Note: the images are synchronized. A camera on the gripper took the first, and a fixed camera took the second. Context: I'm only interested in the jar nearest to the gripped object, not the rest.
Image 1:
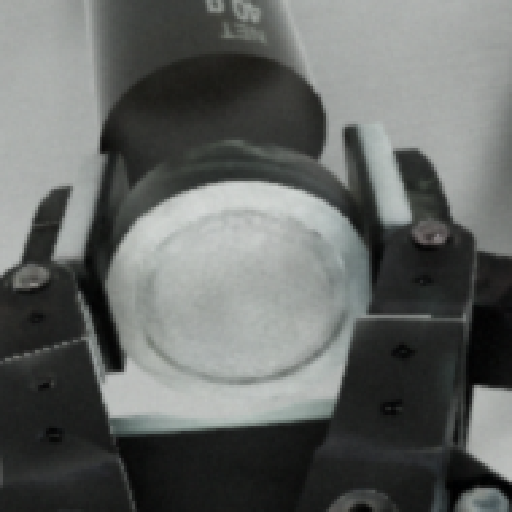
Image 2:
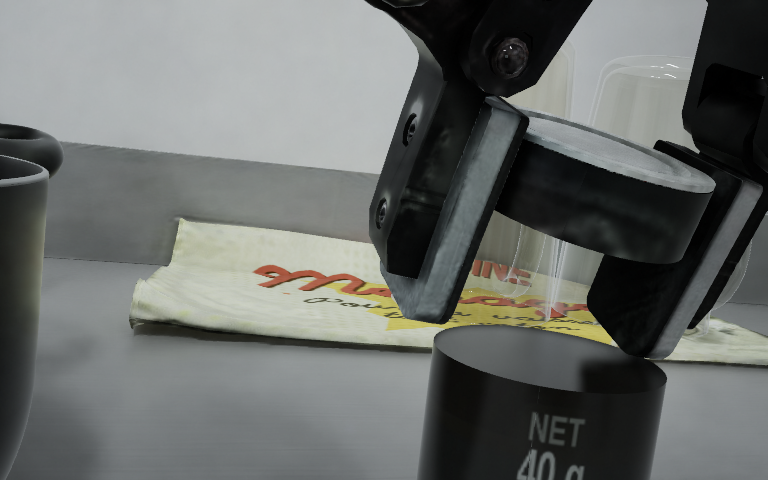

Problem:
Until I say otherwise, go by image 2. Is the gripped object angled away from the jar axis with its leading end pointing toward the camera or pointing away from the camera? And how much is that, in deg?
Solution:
Away, 10 degrees
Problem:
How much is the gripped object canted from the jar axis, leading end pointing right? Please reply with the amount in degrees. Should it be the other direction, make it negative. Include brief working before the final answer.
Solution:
Leading end at [566, 210]
10 mm back along its center line: [587, 156]
If it were straight, that would be at [574, 152]
The difference has a component of 13.7 px right
At about 6.08 px/mm, that's 13.7 / 6.08 = 2.3 mm
Its rear end leans asin(2.3 / 10) = 13° that way, so its leading end points left
Answer: -13
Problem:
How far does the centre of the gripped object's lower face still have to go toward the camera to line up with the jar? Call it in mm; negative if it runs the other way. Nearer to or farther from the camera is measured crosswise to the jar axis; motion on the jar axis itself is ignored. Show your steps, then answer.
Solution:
Image 2: leading end at [566, 210], jar at [546, 354]
Image 1: leading end at [238, 254], jar at [214, 145]
Let g be the gap along the axis, d the offset away from image 2's camera, and s the offset to the right in image 2
s ≈ -0.2 mm
In image 2 it looks 24.9 mm out along the axis: 0.97 g + 0.24 d = 24.9
In image 1 it looks 0.1 mm across the axis (right is positive): -0.57 d - 0.82 s = 0.1
Solving: g = 25.6 mm, d = 0.1 mm
Answer: 0.1
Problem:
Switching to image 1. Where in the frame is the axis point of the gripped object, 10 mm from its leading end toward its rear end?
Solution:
[240, 291]
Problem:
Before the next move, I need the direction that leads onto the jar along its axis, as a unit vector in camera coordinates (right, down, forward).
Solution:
[-0.13, -0.70, 0.70]
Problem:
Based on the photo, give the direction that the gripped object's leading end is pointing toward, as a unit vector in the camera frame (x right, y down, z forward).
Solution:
[0.01, -0.51, 0.86]
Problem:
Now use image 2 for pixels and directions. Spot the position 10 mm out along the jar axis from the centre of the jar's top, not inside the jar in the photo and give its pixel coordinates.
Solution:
[554, 298]
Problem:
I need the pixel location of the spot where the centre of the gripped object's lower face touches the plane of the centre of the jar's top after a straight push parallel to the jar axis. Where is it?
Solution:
[545, 353]
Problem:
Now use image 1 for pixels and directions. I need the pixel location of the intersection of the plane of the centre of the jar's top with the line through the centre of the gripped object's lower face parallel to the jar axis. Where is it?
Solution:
[215, 145]
